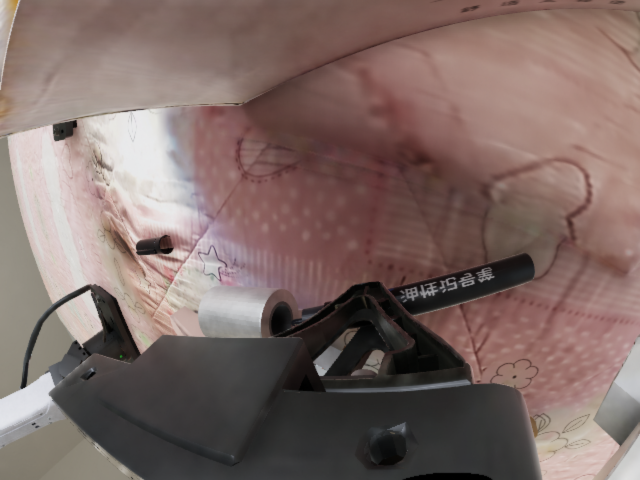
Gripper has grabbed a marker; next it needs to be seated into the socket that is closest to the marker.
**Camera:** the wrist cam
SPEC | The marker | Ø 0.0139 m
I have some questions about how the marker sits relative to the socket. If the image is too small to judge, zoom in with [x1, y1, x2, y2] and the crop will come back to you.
[220, 280, 320, 380]
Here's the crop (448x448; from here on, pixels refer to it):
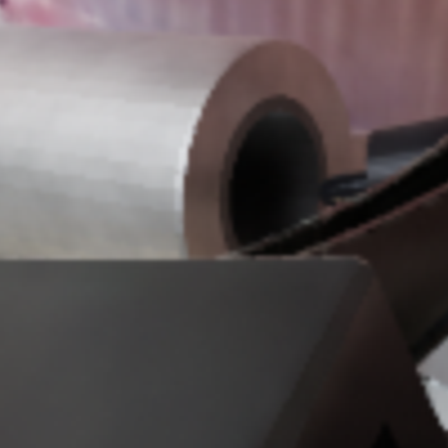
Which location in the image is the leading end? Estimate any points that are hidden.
x=319, y=194
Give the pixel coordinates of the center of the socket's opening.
x=277, y=190
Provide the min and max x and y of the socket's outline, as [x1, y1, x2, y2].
[229, 110, 320, 268]
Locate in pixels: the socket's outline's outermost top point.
x=285, y=111
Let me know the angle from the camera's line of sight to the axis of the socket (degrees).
56°
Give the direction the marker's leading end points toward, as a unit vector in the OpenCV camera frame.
[-0.94, 0.24, 0.24]
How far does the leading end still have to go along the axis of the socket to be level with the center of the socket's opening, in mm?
2.2 mm
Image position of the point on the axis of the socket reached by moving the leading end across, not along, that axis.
x=294, y=192
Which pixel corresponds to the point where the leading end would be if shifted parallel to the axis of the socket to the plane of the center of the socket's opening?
x=301, y=193
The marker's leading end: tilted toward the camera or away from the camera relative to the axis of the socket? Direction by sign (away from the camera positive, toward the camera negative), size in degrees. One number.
-9
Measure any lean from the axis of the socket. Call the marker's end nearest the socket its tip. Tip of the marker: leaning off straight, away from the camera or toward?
Toward
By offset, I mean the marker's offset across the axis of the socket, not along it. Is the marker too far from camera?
Yes
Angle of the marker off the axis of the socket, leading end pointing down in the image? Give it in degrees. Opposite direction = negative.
14
